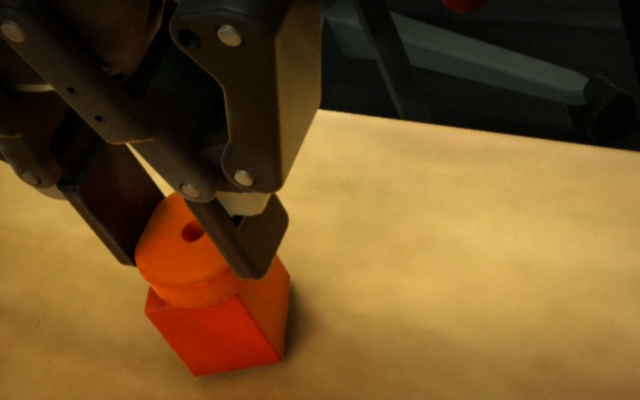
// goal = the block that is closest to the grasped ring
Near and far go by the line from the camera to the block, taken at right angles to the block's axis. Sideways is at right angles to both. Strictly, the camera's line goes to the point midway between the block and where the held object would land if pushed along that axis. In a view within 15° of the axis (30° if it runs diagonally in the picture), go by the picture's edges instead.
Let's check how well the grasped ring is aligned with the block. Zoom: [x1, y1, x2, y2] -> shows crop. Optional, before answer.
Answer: [90, 130, 340, 380]
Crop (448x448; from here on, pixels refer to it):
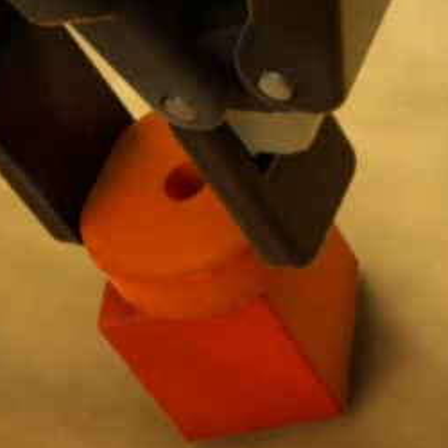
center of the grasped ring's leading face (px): (216, 218)
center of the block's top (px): (190, 228)
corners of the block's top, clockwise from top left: (125, 168), (284, 132), (262, 294), (92, 328)
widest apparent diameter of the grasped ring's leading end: 241 px
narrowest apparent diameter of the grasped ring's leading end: 170 px
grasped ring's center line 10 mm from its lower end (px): (188, 181)
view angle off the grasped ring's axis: 45.0°
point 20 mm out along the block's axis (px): (134, 144)
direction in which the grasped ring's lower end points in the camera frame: [0.36, 0.60, 0.72]
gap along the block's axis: 1.8 mm
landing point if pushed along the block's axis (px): (221, 226)
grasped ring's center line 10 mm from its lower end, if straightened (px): (189, 177)
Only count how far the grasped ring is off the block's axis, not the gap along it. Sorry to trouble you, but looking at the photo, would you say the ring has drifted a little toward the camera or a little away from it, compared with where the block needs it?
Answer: toward
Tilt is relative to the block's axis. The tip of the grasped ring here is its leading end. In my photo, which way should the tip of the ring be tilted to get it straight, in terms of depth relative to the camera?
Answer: Toward the camera
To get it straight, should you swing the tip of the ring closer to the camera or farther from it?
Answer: closer
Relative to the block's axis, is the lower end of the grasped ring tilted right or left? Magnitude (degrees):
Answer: right, 2.6°
